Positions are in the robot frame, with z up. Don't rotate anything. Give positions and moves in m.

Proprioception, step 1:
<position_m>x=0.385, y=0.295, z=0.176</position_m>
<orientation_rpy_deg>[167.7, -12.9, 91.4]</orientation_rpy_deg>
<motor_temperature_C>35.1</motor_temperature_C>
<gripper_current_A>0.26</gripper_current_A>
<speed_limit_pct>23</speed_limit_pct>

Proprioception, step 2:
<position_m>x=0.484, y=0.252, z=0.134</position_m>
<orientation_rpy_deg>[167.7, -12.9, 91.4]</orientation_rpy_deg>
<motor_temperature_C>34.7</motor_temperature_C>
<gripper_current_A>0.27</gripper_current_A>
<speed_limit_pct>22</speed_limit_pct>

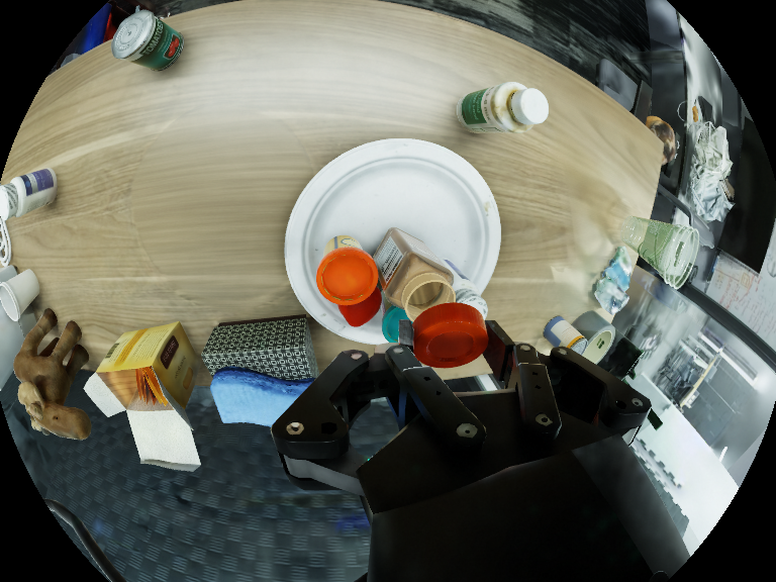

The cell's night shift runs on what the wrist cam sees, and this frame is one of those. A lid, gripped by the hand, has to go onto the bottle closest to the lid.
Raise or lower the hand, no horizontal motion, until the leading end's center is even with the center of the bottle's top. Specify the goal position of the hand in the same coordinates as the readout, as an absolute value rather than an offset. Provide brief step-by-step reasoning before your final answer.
Now at x=0.484, y=0.252, z=0.134
Move by x=0.000, y=0.000, z=-0.033
x: 0.484 + 0.000 = 0.484
y: 0.252 + 0.000 = 0.252
z: 0.134 - 0.033 = 0.101
Answer: x=0.484, y=0.252, z=0.101
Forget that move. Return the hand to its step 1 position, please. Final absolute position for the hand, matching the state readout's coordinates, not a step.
x=0.385, y=0.295, z=0.176
